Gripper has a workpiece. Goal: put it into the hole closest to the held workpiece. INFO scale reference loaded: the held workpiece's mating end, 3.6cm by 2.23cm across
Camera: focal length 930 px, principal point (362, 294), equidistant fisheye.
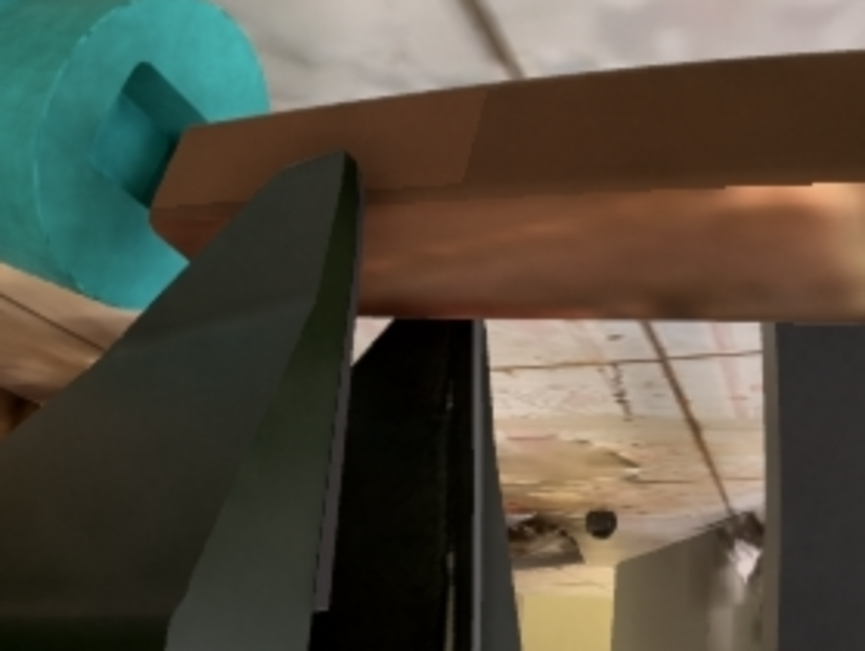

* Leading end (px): (226, 224)
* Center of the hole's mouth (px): (167, 154)
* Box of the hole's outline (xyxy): [82, 54, 239, 244]
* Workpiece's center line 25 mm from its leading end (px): (337, 218)
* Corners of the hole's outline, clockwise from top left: (141, 54), (239, 152), (192, 244), (82, 157)
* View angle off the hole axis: 44°
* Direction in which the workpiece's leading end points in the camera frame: [-0.83, -0.01, 0.56]
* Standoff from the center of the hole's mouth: 21.0 mm
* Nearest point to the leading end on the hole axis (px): (244, 170)
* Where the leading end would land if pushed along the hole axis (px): (150, 204)
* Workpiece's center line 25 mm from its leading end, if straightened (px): (334, 253)

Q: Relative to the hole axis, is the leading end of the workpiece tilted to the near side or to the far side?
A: Far side

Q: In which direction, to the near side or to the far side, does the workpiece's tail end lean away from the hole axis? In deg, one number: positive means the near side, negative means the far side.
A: 2

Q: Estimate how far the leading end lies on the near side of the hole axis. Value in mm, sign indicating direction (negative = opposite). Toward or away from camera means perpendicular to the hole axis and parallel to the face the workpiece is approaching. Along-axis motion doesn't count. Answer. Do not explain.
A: 1.2

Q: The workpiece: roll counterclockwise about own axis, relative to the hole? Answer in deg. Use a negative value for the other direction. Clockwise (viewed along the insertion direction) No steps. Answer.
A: -4

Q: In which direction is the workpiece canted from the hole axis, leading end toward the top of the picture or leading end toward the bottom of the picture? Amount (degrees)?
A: 13° down

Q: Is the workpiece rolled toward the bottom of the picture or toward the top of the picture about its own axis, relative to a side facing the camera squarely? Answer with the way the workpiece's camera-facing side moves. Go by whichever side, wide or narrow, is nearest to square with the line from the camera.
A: Up

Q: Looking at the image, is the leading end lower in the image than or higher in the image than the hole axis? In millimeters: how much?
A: 10.5 mm lower

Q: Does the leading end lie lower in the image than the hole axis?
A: Yes
